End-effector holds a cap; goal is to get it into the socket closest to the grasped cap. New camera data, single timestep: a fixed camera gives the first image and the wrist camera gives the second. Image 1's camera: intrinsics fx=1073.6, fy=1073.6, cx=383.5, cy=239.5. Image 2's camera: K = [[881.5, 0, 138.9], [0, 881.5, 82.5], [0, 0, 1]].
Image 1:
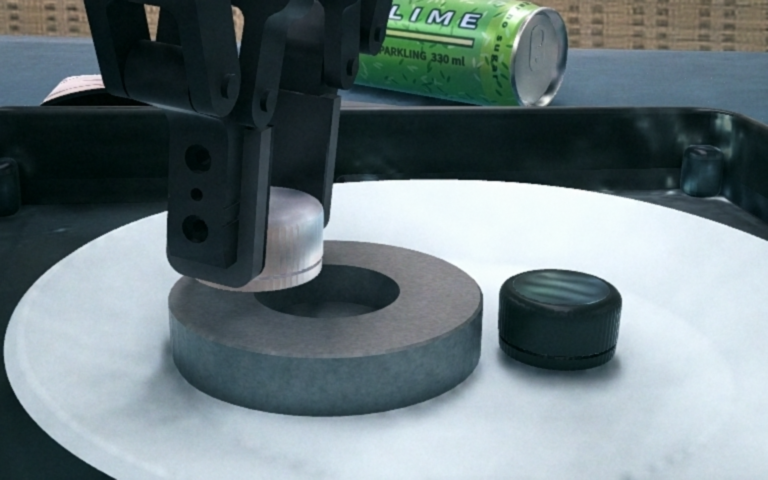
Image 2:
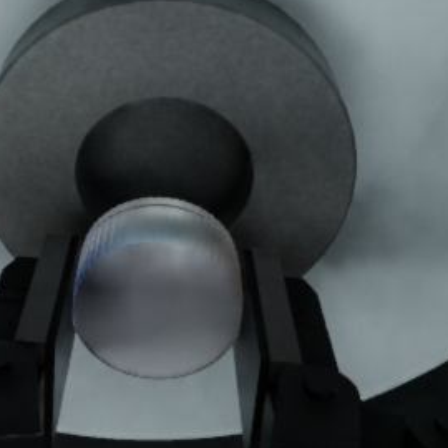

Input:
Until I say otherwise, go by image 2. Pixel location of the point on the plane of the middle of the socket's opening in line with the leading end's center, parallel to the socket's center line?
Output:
[159, 253]
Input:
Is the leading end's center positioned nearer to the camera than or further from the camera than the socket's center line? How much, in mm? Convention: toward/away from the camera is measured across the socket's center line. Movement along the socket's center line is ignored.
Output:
18.8 mm further
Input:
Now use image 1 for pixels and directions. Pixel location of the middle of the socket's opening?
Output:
[326, 289]
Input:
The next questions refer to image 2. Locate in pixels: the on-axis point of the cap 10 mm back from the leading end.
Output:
[157, 293]
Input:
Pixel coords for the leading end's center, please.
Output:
[158, 262]
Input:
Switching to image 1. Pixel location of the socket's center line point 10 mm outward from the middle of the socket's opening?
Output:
[326, 250]
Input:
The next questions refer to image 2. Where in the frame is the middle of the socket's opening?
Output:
[163, 176]
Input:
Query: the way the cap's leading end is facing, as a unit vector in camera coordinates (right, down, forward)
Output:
[0.05, -0.43, 0.90]
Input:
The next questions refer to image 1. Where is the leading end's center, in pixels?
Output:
[256, 268]
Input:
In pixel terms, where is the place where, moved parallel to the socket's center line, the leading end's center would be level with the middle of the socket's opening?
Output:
[256, 279]
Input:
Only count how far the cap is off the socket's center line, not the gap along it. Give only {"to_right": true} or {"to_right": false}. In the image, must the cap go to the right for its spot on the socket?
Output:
{"to_right": true}
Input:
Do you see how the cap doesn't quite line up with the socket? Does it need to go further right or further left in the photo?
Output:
It needs to go further right.
